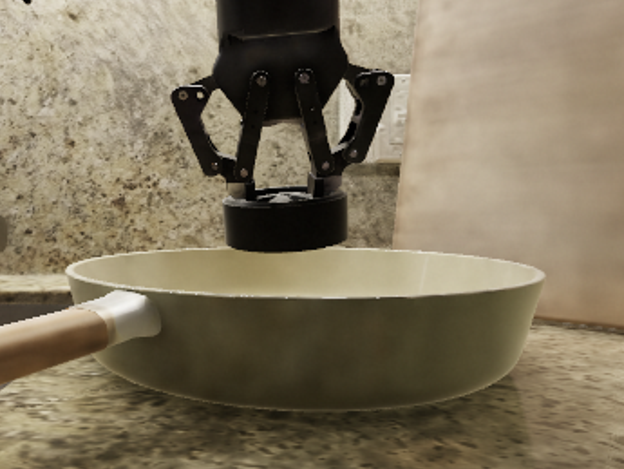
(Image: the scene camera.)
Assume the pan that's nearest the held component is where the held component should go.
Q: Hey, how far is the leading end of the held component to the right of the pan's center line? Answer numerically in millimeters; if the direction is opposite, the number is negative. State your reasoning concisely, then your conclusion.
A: Lower end at (286, 237), pan at (291, 262)
Gap along the axis ≈ 15.1 mm
Pushed straight in, it lands at (285, 259)
Its miss has a component of 5.3 px to the left
Scale that way ≈ 1.49 px/mm
Offset = 5.3 / 1.49 = 3.6 mm
=> -3.6
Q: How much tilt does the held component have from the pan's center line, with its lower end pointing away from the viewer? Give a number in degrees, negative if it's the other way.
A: +10
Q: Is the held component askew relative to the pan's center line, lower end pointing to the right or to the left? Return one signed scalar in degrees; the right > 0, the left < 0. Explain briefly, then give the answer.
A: Lower end at (286, 237)
30 mm back along its center line: (283, 194)
If it were straight, that would be at (286, 194)
The difference has a component of 2.4 px to the left
At about 1.47 px/mm, that's 2.4 / 1.47 = 1.6 mm
Its top leans asin(1.6 / 30) = 3° that way, so its lower end points to the right
=> +3
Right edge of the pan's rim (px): (516, 264)
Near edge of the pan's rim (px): (292, 295)
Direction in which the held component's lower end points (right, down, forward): [0.08, 0.97, 0.23]
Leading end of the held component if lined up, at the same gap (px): (291, 239)
